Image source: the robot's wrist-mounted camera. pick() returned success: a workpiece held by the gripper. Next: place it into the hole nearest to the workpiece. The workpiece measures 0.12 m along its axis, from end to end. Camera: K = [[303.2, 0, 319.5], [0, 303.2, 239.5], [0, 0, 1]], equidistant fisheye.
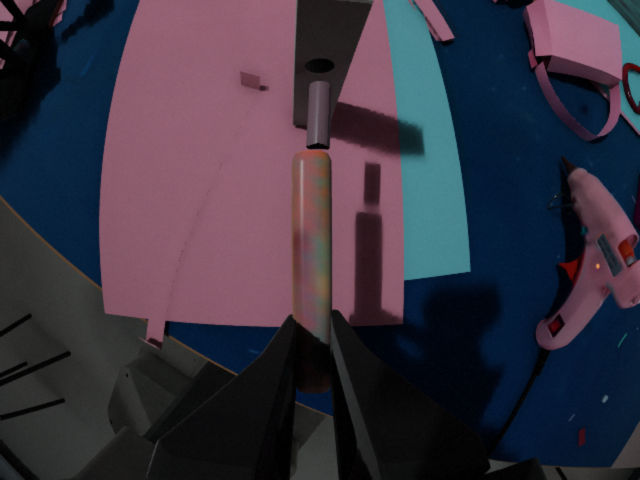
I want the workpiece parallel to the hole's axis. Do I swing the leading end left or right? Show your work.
Leading end at [320, 85]
50 mm back along its center line: [320, 211]
If it were straight, that would be at [323, 211]
The difference has a component of 3.7 px left
At about 2.77 px/mm, that's 3.7 / 2.77 = 1.3 mm
Its back end leans asin(1.3 / 50) = 1° that way, so its leading end points right
So: left

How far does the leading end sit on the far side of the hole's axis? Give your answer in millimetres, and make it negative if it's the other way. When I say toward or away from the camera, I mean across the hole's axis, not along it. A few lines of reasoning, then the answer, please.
Leading end at [320, 85], hole at [319, 66]
Gap along the axis ≈ 11.2 mm
Pushed straight in, it lands at [320, 62]
Its miss has a component of 3.3 px towards the camera
Scale that way ≈ 1.26 px/mm
Offset = 3.3 / 1.26 = 2.6 mm
So: -2.6

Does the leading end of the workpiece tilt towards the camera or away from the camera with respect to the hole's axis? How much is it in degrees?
1 deg towards
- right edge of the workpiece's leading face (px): [332, 85]
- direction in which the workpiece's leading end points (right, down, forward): [0.00, -1.00, -0.03]
